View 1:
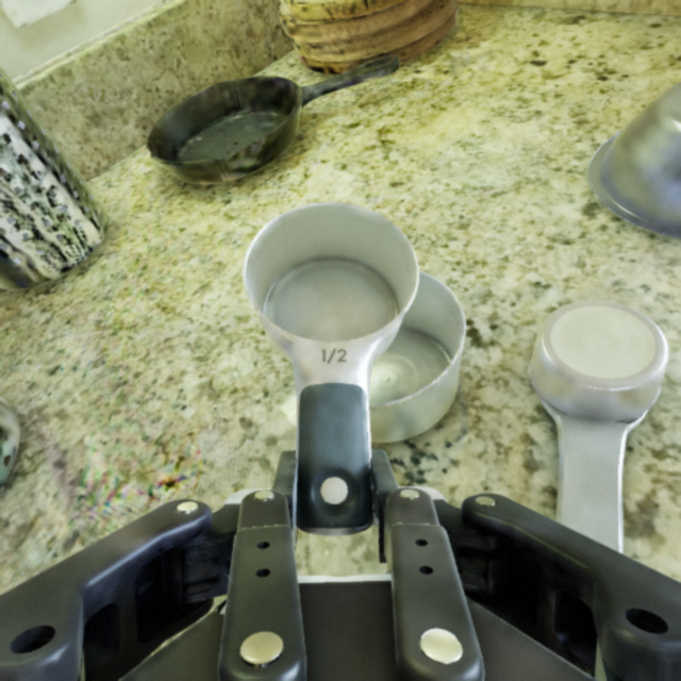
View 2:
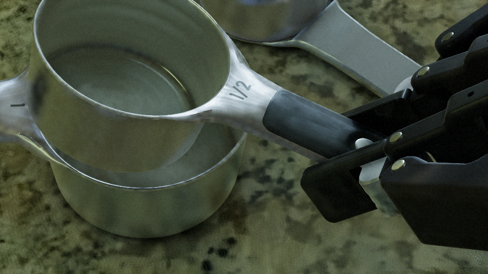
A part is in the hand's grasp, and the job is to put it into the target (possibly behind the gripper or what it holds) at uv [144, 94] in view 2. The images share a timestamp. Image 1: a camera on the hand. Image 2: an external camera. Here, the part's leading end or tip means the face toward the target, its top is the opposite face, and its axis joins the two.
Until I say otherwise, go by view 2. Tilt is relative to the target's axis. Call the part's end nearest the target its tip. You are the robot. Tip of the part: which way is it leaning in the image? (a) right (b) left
b

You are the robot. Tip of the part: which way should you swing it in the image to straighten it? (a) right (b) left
a

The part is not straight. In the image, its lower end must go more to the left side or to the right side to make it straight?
right

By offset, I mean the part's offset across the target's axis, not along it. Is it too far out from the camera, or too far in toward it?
Too far in toward the camera, 14 mm.

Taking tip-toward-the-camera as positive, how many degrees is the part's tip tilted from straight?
8 degrees

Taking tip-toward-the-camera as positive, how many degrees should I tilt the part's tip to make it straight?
-8 degrees

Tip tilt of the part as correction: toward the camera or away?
As correction, the tip should be tilted 8° away from the camera.

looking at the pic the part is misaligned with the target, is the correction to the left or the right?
to the right

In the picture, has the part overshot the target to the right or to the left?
It has overshot to the left.
